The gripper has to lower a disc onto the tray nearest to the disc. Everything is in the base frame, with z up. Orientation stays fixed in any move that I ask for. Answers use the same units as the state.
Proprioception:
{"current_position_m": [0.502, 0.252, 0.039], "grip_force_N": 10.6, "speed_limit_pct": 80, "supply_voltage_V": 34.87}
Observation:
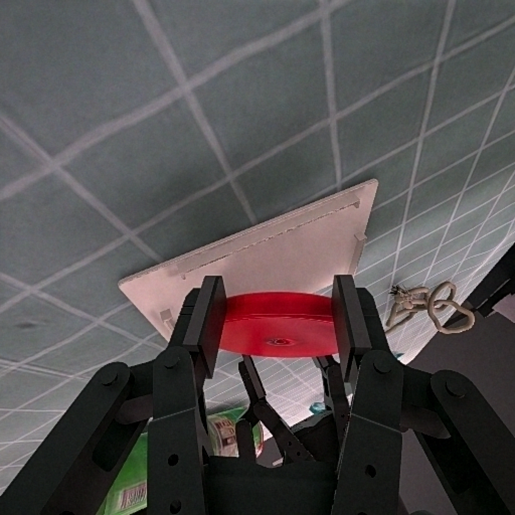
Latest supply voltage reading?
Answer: 34.87 V

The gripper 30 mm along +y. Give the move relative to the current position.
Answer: [0.000, 0.030, 0.000]
